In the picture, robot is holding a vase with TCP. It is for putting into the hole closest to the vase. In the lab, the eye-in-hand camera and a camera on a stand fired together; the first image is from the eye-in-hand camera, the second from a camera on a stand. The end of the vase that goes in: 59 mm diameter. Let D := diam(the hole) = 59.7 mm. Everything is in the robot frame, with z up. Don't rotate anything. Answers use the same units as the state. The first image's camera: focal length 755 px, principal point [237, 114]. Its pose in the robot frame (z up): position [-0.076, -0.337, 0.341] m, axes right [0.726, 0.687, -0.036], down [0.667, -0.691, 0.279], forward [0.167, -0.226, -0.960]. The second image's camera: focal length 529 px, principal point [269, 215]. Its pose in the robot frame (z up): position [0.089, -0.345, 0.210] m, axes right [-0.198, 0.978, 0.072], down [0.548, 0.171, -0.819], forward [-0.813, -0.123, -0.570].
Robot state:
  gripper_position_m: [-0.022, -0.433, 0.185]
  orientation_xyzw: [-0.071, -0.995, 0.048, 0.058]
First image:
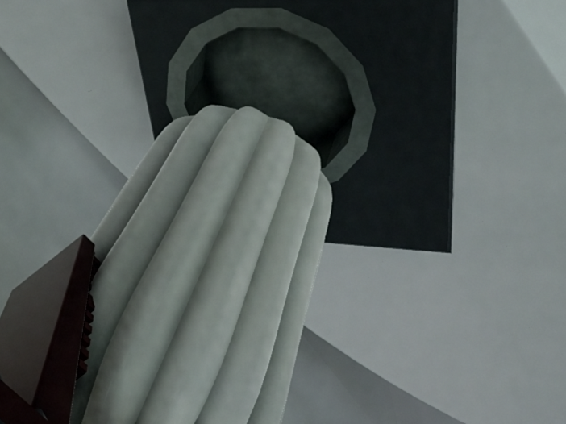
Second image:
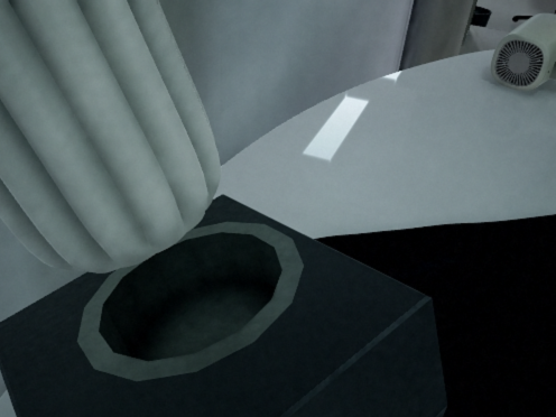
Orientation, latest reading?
[-0.071, -0.995, 0.048, 0.058]

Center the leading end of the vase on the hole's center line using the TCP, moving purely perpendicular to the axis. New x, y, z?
[-0.026, -0.430, 0.186]
